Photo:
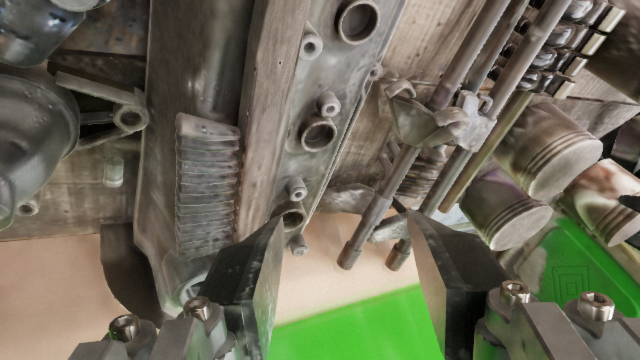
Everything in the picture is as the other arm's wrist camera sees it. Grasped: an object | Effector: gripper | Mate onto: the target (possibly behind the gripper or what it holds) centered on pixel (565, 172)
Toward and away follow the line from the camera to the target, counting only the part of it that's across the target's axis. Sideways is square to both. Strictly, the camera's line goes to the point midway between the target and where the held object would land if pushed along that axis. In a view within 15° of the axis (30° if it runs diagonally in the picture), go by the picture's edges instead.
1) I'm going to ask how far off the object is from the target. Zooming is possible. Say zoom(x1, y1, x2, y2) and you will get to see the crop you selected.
zoom(440, 90, 640, 290)
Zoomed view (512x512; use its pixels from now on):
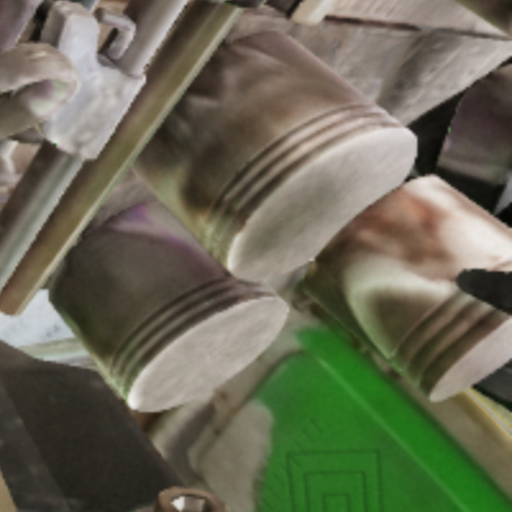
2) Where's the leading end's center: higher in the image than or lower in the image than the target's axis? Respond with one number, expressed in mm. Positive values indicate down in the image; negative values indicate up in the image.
-4.2
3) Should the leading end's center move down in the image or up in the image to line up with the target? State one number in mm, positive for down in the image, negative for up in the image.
4.2
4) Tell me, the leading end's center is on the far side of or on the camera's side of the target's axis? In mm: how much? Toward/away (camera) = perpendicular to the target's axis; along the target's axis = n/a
Can't tell exactly from this view: somewhere between 10.0 mm to the camera's side and 1.0 mm to the far side. I'd look again from closer, or from another side.
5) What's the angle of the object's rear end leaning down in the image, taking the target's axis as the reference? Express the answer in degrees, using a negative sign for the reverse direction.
-3.6
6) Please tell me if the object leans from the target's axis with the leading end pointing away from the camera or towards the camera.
towards
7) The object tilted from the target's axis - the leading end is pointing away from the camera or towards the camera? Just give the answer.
towards
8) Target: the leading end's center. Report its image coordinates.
(369, 236)
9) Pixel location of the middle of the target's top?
(321, 210)
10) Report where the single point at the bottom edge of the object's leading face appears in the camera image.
(304, 292)
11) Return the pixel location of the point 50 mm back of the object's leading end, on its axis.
(500, 339)
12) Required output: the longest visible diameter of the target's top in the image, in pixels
231 px
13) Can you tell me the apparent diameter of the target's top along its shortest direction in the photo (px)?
81 px
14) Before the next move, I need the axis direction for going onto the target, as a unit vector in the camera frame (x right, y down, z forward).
[-0.34, -0.69, 0.63]
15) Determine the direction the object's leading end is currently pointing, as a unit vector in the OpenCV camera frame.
[-0.42, -0.66, 0.62]
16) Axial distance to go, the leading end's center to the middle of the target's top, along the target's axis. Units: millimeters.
20.4 mm
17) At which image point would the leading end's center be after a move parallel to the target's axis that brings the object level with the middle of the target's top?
(326, 197)
